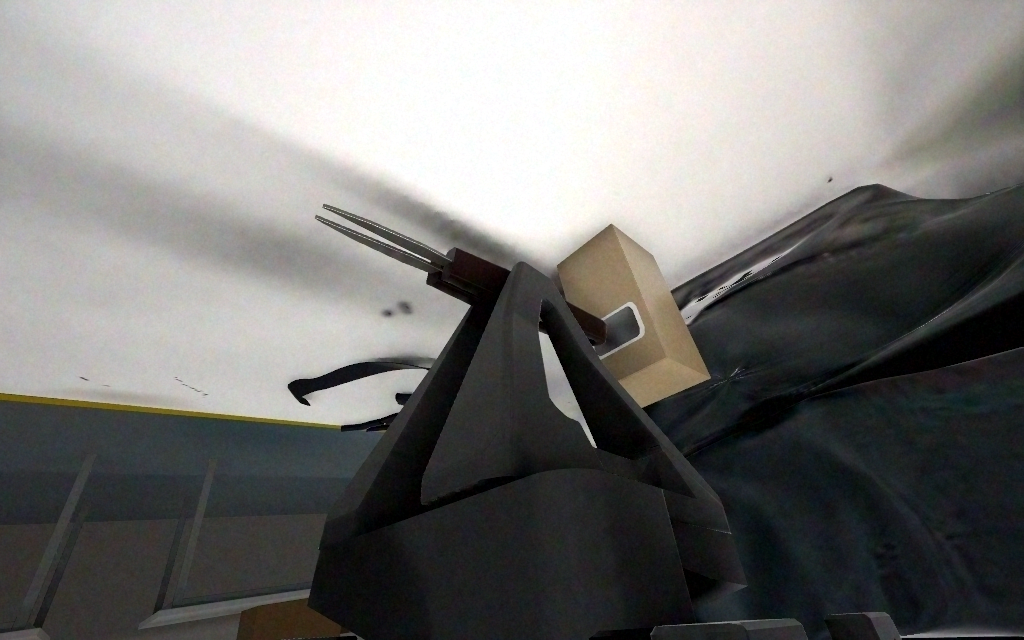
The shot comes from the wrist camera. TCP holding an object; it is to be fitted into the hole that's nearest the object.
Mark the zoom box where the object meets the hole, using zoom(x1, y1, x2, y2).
zoom(560, 290, 690, 420)
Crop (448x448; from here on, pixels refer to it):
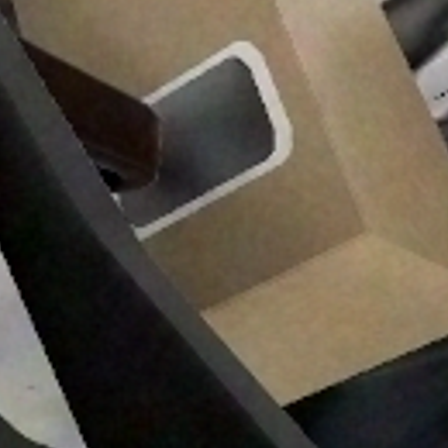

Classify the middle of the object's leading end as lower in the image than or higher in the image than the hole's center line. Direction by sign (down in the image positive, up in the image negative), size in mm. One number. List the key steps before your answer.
Leading end at (129, 163), hole at (185, 143)
Gap along the axis ≈ 12.4 mm
Pushed straight in, it lands at (189, 189)
Its miss has a component of 40.7 px down in the image
Scale that way ≈ 8.31 px/mm
Offset = 40.7 / 8.31 = 4.9 mm
Final answer: 4.9

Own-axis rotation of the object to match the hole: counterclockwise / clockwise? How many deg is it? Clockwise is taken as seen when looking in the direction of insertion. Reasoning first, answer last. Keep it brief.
Across its leading end, its midline runs from (126, 196) to (131, 131)
Matched to the hole, that would run from (138, 192) to (120, 135)
So it's rolled about 24° clockwise
Final answer: 24° counterclockwise

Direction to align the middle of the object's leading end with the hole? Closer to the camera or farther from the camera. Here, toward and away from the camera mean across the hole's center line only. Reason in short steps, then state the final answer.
Leading end at (129, 163), hole at (185, 143)
Gap along the axis ≈ 12.4 mm
Pushed straight in, it lands at (189, 189)
Its miss has a component of 23.7 px closer to the camera
Scale that way ≈ 6.88 px/mm
Offset = 23.7 / 6.88 = 3.4 mm
Final answer: Farther

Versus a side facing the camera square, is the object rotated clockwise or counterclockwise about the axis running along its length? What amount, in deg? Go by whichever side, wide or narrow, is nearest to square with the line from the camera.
25° counterclockwise
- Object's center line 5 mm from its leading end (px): (102, 151)
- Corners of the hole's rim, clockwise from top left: (99, 135), (242, 48), (283, 151), (130, 235)
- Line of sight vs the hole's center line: 37°
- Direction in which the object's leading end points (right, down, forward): [0.73, 0.30, 0.62]
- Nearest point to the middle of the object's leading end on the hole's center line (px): (125, 114)
